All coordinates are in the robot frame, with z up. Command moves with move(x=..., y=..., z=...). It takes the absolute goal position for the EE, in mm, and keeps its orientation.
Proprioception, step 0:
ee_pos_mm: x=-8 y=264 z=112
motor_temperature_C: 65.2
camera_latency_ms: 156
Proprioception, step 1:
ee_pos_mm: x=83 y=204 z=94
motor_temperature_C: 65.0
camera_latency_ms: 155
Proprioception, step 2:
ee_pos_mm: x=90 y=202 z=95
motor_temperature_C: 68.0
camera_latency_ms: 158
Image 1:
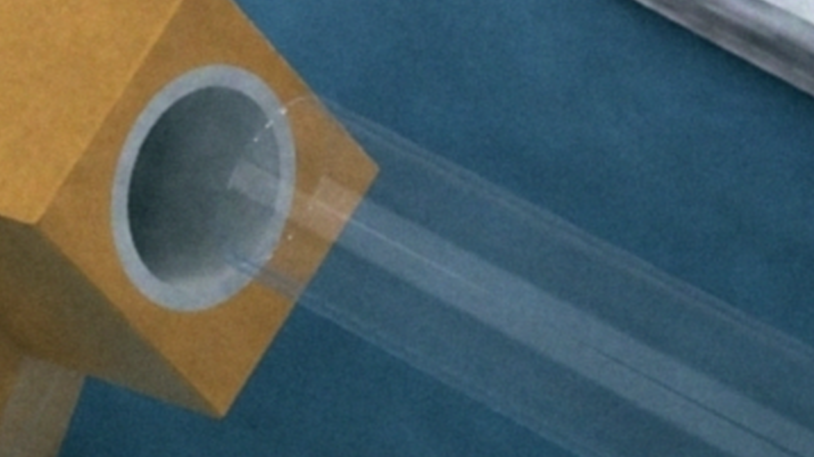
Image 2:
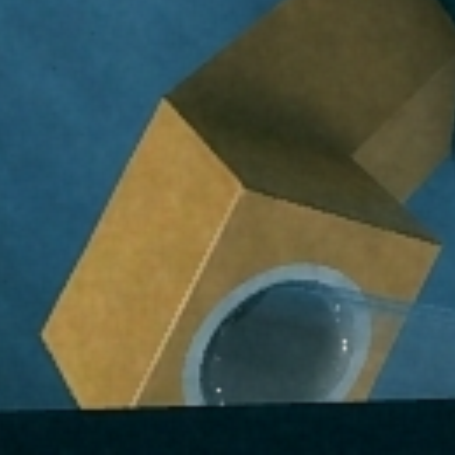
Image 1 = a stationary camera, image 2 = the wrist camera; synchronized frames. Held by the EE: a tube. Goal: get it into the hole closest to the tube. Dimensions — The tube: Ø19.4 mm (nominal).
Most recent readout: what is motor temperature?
68.0 C
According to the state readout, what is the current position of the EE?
x=90 y=202 z=95
